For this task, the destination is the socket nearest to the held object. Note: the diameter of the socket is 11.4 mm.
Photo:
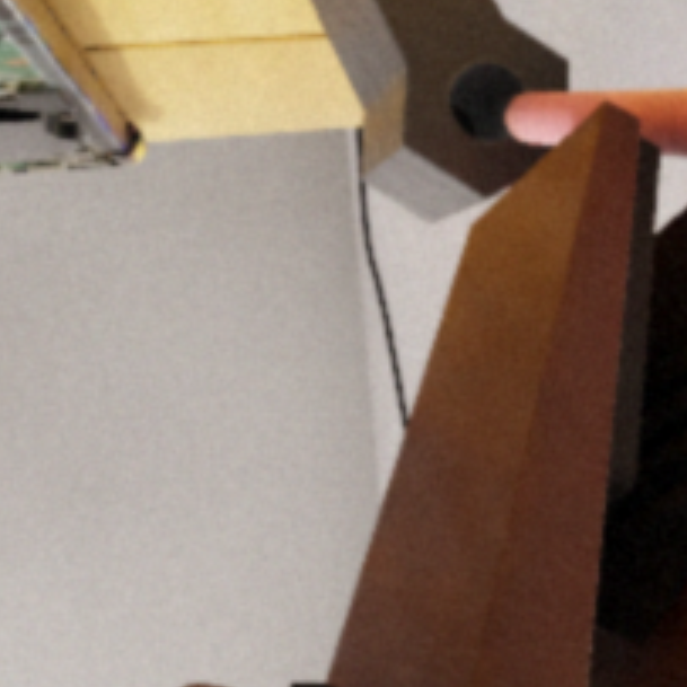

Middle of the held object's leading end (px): (522, 117)
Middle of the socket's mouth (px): (489, 101)
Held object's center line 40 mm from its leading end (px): (648, 122)
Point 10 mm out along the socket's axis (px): (507, 88)
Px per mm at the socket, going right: 6.8
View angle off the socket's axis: 18°
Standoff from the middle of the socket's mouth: 5.7 mm
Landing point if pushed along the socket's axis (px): (511, 124)
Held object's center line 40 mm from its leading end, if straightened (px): (623, 55)
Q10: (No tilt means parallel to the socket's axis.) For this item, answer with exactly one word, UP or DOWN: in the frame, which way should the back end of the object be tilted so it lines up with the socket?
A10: UP
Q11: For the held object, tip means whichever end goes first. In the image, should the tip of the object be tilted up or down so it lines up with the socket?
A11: down
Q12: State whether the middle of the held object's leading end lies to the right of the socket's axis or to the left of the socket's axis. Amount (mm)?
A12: Right, 3.4 mm
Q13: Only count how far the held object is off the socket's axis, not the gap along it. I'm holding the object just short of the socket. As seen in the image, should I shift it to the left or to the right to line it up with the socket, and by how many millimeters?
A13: To the left, 3.4 mm
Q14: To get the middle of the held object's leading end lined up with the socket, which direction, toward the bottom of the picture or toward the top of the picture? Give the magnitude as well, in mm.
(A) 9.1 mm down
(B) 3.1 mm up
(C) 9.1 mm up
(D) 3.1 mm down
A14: B
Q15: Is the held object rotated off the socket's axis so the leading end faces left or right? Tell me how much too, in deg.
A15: Left, 4°
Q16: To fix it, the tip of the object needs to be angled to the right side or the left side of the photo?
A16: It needs to be angled to the right side.
